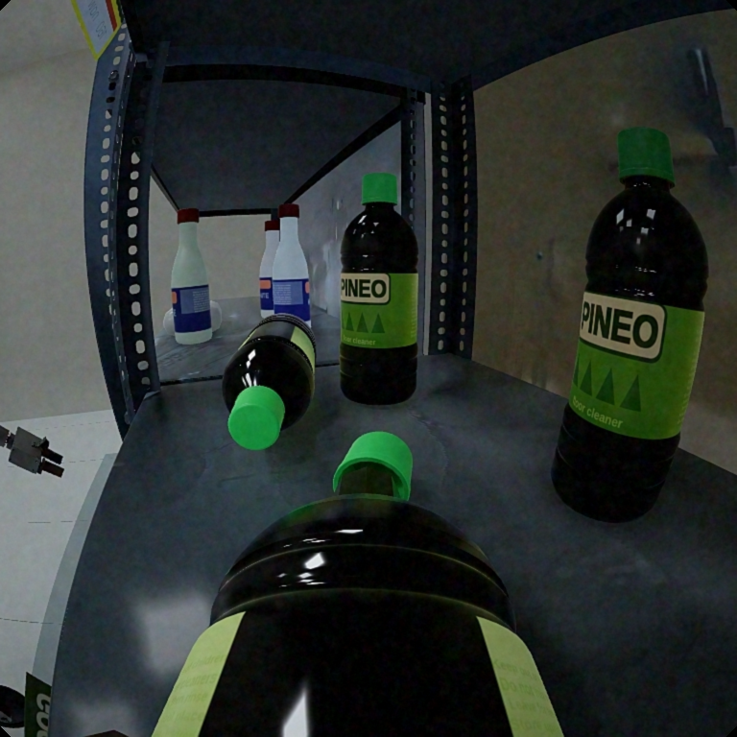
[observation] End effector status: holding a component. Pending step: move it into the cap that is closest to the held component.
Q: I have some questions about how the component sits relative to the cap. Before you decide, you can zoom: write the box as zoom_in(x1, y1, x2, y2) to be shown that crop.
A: zoom_in(180, 410, 490, 720)
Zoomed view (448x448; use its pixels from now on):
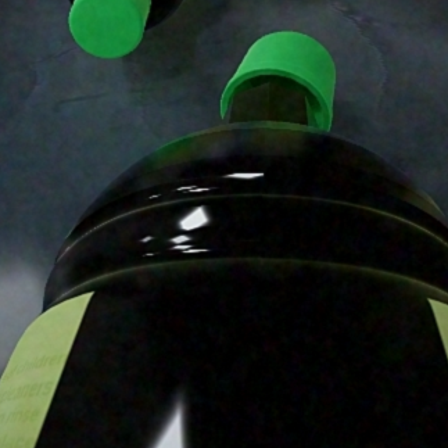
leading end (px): (269, 124)
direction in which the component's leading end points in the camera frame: [0.01, -0.20, 0.98]
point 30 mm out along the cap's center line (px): (248, 191)
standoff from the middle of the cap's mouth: 6.2 mm
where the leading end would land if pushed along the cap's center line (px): (273, 111)
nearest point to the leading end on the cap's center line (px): (269, 129)
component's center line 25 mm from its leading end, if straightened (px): (246, 189)

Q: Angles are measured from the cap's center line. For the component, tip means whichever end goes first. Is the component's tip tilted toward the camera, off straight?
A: No.

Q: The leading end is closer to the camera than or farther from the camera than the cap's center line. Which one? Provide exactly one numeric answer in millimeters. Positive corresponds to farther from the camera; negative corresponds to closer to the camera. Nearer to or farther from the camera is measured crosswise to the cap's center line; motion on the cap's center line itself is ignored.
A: -1.5

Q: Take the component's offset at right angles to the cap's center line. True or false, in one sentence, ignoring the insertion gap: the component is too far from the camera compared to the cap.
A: False, it is not too far from the camera.
